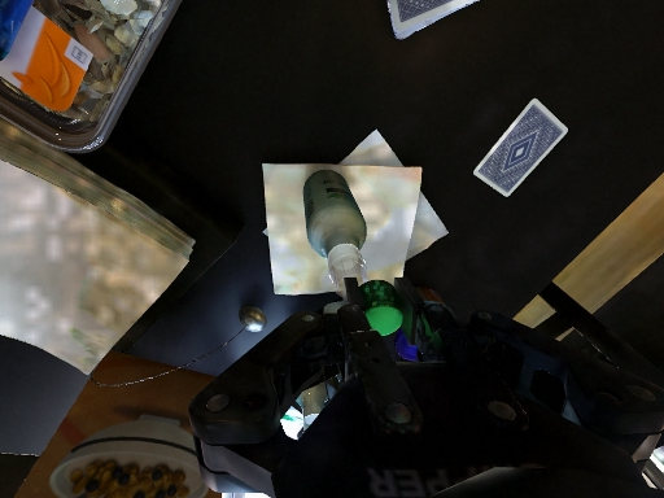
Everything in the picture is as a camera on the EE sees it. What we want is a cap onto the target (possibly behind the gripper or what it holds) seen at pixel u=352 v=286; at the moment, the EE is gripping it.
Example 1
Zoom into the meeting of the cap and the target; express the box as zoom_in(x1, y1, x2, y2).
zoom_in(320, 230, 450, 360)
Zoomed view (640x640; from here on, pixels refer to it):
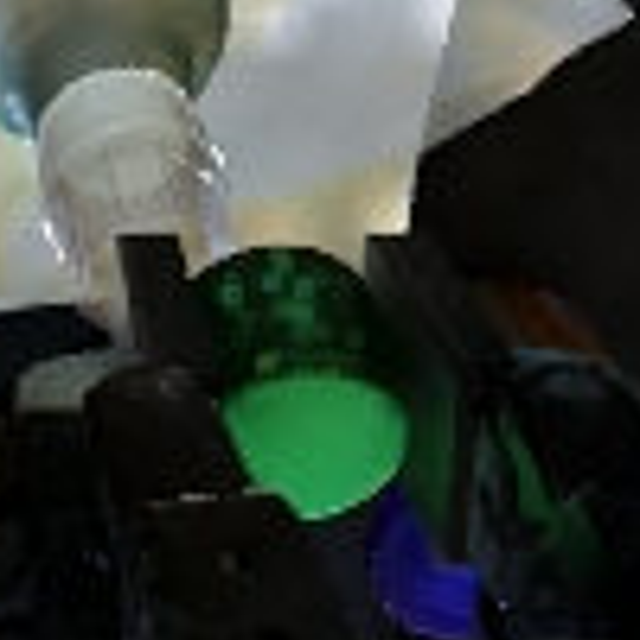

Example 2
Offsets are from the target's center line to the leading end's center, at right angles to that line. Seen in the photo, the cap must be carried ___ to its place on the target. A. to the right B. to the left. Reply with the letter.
B

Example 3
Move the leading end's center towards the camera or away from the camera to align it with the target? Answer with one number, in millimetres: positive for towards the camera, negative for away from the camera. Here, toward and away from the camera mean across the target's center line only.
+4.2

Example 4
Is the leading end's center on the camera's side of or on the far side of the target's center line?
Far side

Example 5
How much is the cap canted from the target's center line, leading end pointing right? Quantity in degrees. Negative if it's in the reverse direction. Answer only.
+3

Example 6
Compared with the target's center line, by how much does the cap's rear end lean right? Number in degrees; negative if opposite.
-3

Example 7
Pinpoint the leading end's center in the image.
[268, 326]

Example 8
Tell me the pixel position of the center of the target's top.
[159, 279]

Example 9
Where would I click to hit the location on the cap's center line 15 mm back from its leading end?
[293, 417]

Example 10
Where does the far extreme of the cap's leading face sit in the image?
[289, 399]

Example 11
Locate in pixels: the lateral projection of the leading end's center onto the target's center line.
[173, 327]

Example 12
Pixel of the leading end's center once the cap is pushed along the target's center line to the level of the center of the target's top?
[250, 278]
